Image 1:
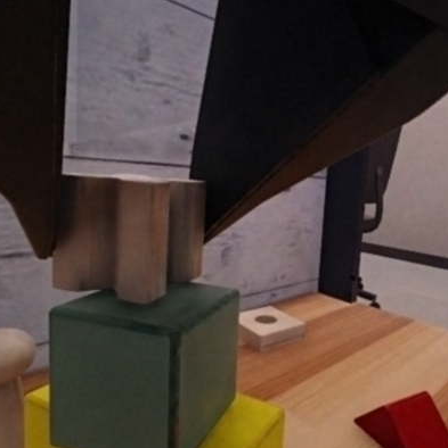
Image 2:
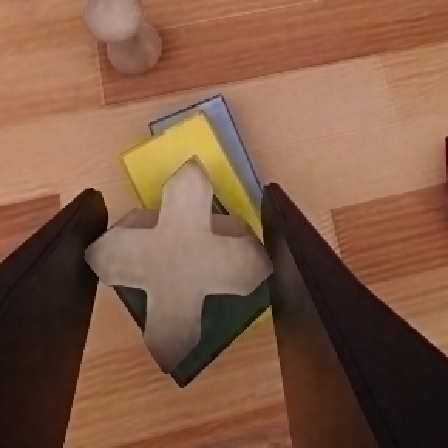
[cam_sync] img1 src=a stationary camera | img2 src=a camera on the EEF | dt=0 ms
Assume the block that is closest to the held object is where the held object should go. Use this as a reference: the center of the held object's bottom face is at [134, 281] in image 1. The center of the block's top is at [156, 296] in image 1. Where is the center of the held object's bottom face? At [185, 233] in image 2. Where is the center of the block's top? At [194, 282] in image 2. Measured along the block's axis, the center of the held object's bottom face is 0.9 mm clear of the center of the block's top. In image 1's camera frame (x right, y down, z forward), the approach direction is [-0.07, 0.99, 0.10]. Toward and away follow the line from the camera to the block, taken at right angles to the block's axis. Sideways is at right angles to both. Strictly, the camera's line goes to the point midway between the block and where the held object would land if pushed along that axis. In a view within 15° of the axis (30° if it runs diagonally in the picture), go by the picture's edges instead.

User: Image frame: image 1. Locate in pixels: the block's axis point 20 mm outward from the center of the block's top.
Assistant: [159, 207]

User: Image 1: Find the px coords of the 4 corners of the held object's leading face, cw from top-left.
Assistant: [48, 289], [126, 263], [204, 274], [146, 306]

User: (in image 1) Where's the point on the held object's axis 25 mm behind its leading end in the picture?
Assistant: [137, 177]

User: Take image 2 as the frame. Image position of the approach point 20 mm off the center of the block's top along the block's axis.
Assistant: [193, 312]

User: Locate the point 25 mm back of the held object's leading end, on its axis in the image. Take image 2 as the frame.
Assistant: [179, 260]

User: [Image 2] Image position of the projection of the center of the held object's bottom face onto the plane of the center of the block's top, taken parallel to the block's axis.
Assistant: [185, 232]

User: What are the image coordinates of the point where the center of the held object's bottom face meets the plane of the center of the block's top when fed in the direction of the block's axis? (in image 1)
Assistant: [134, 285]

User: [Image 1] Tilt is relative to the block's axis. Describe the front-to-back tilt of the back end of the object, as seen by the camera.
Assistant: Leaning toward the camera

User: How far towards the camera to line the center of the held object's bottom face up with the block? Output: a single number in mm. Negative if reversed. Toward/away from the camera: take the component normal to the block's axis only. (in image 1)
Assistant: 9.3

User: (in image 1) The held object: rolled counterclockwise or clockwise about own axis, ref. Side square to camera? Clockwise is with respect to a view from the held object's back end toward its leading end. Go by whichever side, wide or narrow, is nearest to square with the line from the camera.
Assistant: clockwise

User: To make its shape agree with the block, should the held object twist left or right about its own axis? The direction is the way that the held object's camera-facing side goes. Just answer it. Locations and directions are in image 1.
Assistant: left

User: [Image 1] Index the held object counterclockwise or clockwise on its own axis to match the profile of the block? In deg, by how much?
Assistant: clockwise, 2°

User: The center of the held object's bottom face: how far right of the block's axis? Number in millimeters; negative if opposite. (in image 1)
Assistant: -4.8

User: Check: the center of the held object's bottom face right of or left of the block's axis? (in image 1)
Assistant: left
